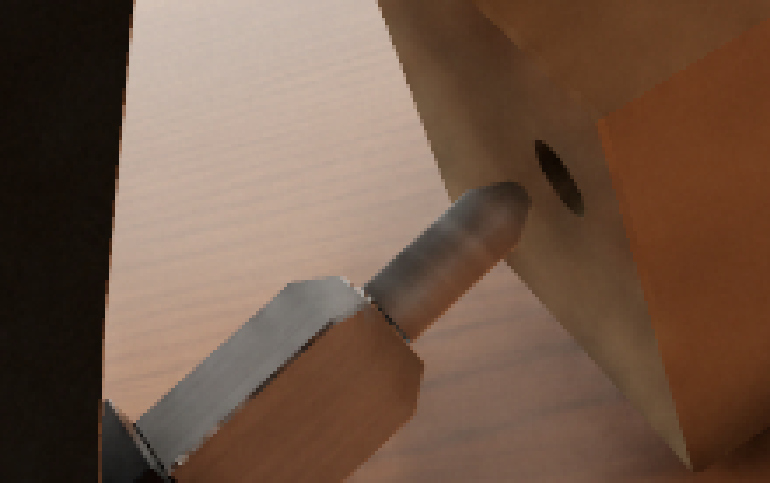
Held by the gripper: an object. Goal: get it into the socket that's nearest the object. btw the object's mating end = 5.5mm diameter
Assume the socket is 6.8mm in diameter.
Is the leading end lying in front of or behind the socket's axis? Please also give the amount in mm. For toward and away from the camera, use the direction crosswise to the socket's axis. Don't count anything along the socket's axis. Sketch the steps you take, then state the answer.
Leading end at (523, 189), socket at (560, 178)
Gap along the axis ≈ 3.2 mm
Pushed straight in, it lands at (558, 168)
Its miss has a component of 4.4 px toward the viewer
Scale that way ≈ 3.24 px/mm
Offset = 4.4 / 3.24 = 1.4 mm
Final answer: in front, 1.4 mm
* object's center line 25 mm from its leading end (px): (267, 425)
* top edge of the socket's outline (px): (536, 139)
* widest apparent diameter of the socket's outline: 91 px
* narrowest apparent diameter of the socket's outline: 22 px
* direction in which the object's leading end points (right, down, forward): [0.72, -0.66, 0.21]
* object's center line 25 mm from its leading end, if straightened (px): (227, 370)
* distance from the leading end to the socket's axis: 1.5 mm
